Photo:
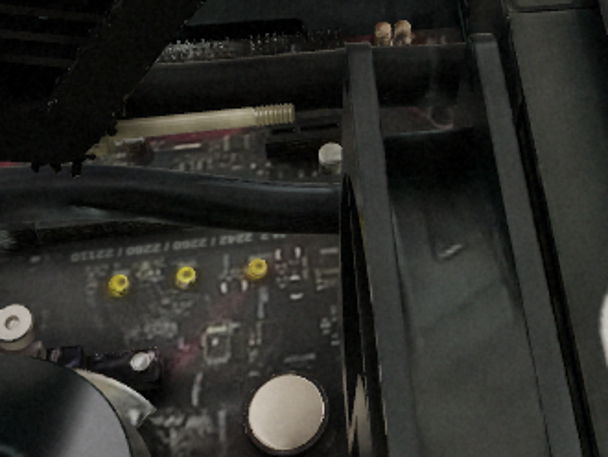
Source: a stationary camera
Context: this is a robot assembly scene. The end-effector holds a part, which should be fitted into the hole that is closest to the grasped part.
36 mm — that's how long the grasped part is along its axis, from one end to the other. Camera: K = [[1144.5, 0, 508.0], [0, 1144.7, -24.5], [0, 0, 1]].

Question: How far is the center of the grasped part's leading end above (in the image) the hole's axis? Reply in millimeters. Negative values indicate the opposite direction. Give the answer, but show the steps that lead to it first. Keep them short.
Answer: Leading end at (294, 112), hole at (347, 89)
Gap along the axis ≈ 8.9 mm
Pushed straight in, it lands at (346, 107)
Its miss has a component of 17.4 px down in the image
Scale that way ≈ 5.94 px/mm
Offset = 17.4 / 5.94 = 2.9 mm
So: -2.9
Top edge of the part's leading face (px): (293, 102)
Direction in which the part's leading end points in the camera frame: [0.98, -0.08, 0.20]
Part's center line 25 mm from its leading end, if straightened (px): (141, 127)
